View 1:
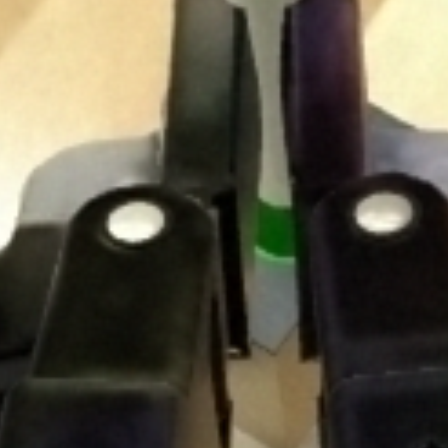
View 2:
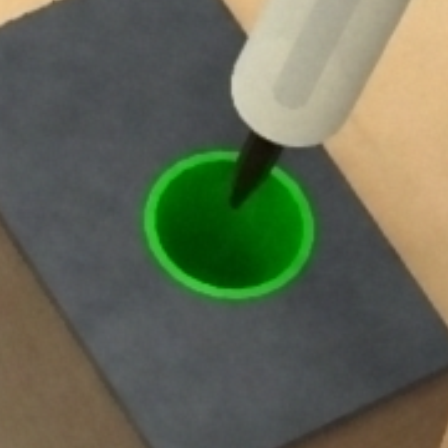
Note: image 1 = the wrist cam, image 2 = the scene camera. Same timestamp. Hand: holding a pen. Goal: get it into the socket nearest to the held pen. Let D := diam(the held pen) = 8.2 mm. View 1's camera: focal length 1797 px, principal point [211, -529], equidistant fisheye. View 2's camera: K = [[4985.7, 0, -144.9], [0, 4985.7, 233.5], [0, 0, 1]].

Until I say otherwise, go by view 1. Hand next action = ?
Swing the pen's top 6° away from the camera, pivoting on its bottom. Then slide it straight in.

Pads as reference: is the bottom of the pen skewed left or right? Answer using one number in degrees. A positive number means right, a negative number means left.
0

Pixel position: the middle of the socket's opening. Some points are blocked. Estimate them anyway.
[286, 222]

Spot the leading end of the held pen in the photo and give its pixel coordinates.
[288, 215]

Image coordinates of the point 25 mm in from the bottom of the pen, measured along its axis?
[281, 152]

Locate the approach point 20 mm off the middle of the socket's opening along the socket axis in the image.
[279, 158]

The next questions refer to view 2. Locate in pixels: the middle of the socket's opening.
[229, 224]

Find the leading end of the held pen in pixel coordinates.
[234, 204]

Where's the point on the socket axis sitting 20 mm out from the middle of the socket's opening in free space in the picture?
[269, 72]

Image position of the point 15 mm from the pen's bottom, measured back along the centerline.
[287, 99]

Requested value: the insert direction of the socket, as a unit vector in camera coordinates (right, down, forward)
[-0.07, 0.50, 0.87]

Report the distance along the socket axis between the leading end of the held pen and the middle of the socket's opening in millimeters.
2.3 mm

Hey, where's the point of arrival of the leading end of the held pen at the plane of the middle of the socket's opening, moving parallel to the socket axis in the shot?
[230, 220]

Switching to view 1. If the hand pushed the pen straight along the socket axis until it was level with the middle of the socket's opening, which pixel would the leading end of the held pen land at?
[288, 221]

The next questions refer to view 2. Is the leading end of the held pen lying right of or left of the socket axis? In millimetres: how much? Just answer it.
0.0 mm

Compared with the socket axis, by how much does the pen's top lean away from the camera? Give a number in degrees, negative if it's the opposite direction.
-1
